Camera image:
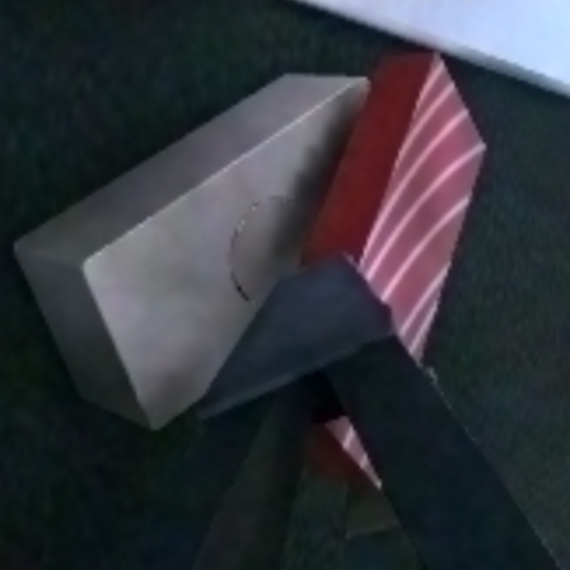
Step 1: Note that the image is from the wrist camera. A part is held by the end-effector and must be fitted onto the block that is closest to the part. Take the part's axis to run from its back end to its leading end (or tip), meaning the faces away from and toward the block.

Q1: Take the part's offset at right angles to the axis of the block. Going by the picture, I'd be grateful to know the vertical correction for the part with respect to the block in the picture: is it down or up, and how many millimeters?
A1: Down, 1.9 mm
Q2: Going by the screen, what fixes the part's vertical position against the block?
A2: Bring it lower
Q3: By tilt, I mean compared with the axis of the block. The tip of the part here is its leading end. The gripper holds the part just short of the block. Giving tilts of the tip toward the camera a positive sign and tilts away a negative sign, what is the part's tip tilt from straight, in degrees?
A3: +10°
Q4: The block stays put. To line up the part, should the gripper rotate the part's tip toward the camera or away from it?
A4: Rotate the tip 10° away from the camera.
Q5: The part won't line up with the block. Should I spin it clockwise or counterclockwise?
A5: Spin it 20° clockwise.
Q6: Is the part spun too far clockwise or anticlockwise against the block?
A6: anticlockwise
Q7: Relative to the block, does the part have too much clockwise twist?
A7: No.
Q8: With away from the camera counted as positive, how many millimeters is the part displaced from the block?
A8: 3.1 mm
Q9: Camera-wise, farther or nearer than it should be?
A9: Farther
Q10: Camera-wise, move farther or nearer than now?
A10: Nearer
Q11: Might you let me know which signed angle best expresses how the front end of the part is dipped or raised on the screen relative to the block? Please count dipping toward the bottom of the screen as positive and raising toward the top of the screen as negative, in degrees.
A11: +13°
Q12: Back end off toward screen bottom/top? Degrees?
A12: Toward screen top, 13°
